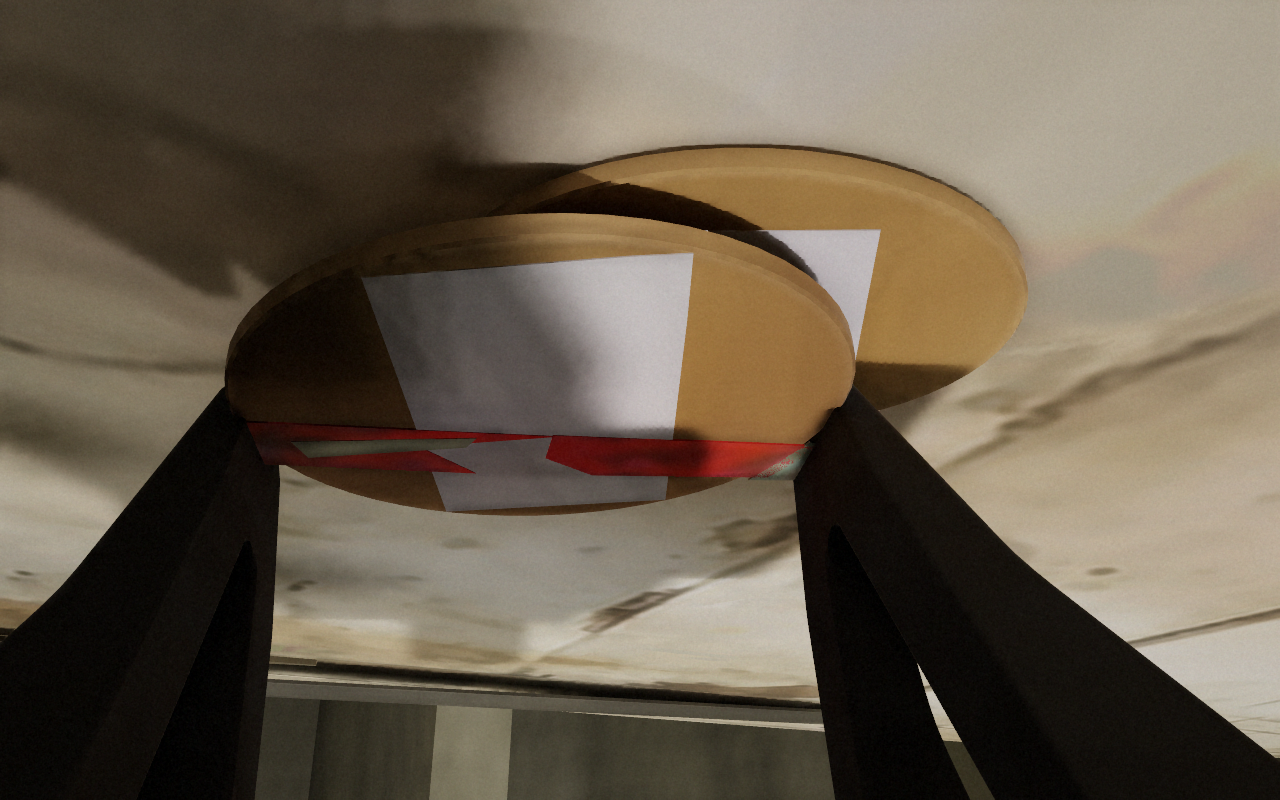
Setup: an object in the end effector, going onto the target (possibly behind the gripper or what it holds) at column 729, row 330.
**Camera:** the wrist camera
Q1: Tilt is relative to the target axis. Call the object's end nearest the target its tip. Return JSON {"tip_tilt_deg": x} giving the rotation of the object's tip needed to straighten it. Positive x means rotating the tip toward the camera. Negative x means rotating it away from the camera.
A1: {"tip_tilt_deg": 4}
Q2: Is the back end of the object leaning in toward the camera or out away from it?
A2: toward
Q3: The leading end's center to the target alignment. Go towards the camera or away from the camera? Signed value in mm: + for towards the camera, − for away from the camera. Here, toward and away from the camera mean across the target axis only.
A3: -4.2
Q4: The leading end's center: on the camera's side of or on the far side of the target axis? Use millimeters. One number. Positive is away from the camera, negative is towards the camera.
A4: -4.2
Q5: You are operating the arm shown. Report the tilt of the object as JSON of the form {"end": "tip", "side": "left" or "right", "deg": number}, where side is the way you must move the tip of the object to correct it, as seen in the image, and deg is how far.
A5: {"end": "tip", "side": "right", "deg": 5}
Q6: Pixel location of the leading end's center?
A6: (547, 389)
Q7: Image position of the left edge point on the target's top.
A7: (441, 324)
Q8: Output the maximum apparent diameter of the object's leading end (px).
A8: 624 px
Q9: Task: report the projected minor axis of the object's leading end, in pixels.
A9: 284 px
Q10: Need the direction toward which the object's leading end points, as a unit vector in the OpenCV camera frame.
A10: [-0.07, -0.90, 0.43]
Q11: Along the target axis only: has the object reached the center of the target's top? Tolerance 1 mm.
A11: No
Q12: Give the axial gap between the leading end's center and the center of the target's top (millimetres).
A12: 8.4 mm
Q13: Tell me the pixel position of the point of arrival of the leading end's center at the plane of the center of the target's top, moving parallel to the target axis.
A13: (551, 307)
